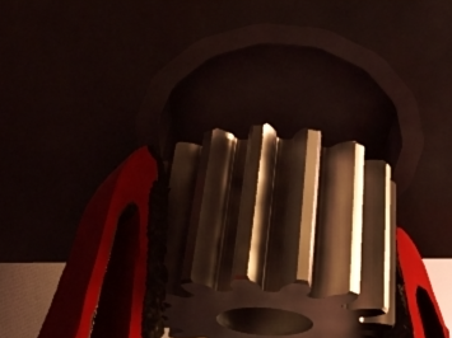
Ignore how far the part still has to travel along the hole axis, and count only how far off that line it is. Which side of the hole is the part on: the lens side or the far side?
the lens side
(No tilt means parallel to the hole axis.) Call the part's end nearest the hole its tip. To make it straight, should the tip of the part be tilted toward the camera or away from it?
The tip should be tilted 22.4° away from the camera.
